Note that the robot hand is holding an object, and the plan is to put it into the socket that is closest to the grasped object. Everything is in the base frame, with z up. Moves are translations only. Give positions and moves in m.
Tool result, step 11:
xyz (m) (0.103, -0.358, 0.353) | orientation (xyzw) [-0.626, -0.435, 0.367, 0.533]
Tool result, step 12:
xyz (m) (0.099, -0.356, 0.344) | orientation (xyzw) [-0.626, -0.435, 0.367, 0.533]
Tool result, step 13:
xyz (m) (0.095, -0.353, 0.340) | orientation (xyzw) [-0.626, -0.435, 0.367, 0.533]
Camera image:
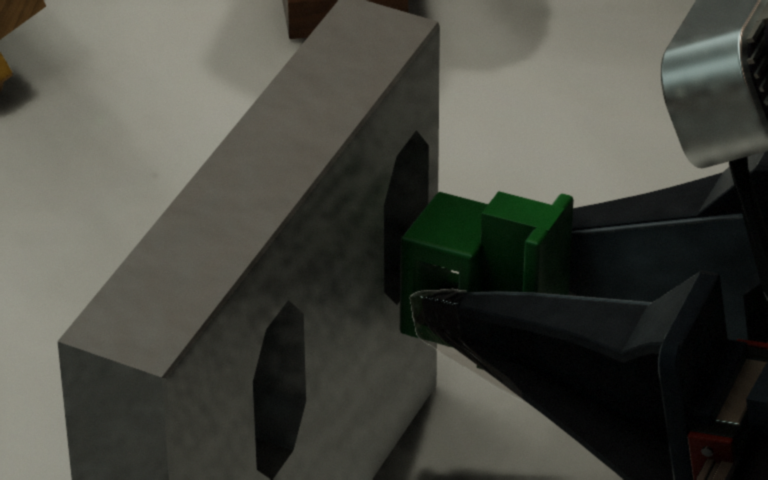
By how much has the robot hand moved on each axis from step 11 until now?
(-0.008, 0.005, -0.013)
